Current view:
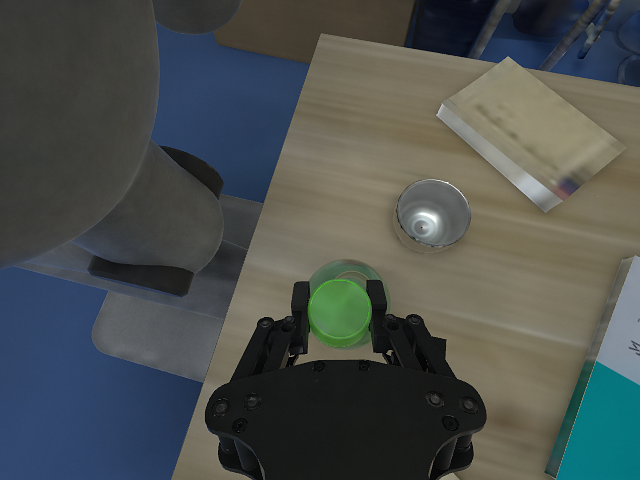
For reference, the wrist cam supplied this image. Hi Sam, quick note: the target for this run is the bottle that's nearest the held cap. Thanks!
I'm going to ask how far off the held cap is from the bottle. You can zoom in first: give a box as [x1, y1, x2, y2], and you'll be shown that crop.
[280, 260, 440, 420]
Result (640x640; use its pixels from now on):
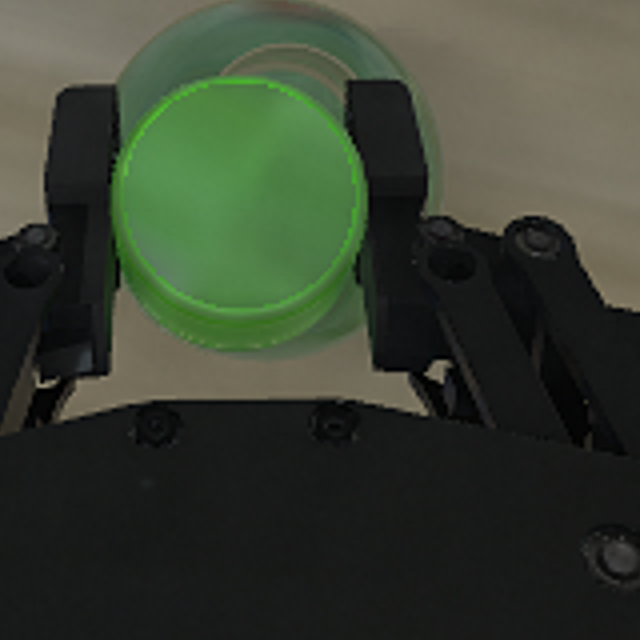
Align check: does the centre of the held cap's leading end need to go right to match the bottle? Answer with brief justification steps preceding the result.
Leading end at (235, 228), bottle at (288, 129)
Gap along the axis ≈ 17.7 mm
Pushed straight on, it lands at (233, 238)
Its miss has a component of 57.1 px left
Scale that way ≈ 7.2 px/mm
Offset = 57.1 / 7.2 = 7.9 mm
Answer: yes
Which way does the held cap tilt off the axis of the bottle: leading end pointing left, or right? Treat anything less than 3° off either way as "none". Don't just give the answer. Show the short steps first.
Leading end at (235, 228)
10 mm back along its center line: (235, 207)
If it were straight, that would be at (237, 221)
The difference has a component of 1.3 px left
At about 8.45 px/mm, that's 1.3 / 8.45 = 0.2 mm
Its upper end leans asin(0.2 / 10) = 1° that way, so its leading end points right
Answer: none
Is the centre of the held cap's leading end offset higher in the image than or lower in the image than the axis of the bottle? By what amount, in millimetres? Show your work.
Leading end at (235, 228), bottle at (288, 129)
Gap along the axis ≈ 17.7 mm
Pushed straight on, it lands at (233, 238)
Its miss has a component of 109.5 px toward the bottom of the picture
Scale that way ≈ 7.27 px/mm
Offset = 109.5 / 7.27 = 15.1 mm
Answer: 15.1 mm lower
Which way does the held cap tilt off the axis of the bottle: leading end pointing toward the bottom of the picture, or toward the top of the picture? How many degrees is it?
9° down
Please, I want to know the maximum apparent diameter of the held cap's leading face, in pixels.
242
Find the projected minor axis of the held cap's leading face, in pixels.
237
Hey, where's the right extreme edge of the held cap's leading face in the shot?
(356, 227)
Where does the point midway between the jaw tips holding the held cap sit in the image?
(233, 154)
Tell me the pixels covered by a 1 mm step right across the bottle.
7.1
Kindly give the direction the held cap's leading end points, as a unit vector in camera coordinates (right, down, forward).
[0.05, 0.45, 0.89]
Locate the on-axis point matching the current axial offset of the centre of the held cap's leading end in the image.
(295, 108)
